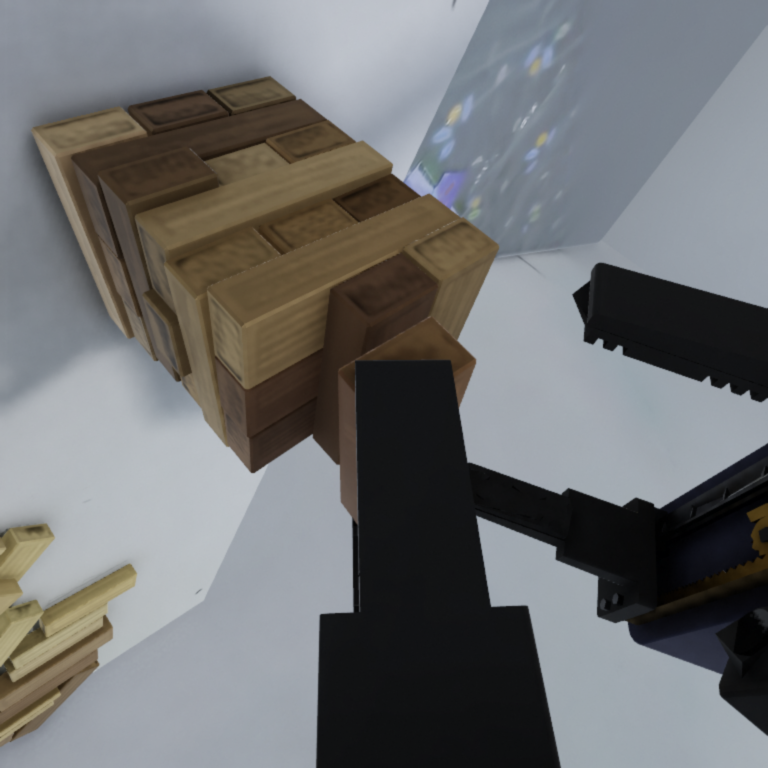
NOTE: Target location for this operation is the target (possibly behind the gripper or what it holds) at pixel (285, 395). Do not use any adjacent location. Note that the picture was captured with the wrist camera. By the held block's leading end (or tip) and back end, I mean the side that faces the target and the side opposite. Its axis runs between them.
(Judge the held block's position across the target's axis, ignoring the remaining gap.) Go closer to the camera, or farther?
Farther.

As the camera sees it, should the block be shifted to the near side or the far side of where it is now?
the far side

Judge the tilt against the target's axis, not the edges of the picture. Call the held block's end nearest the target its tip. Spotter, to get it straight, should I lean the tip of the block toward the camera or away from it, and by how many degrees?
Toward the camera, 4°

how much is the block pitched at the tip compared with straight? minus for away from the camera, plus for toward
-4°

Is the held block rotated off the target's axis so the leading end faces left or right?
right

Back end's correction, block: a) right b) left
a

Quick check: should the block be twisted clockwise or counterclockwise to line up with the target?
clockwise

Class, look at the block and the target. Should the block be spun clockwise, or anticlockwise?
clockwise
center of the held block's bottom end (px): [376, 425]
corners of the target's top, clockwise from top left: [245, 392], [323, 347], [316, 397], [249, 440]
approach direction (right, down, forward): [-0.67, -0.67, 0.32]
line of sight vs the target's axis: 65°
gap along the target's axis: 2.30 cm
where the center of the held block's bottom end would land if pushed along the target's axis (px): [315, 362]
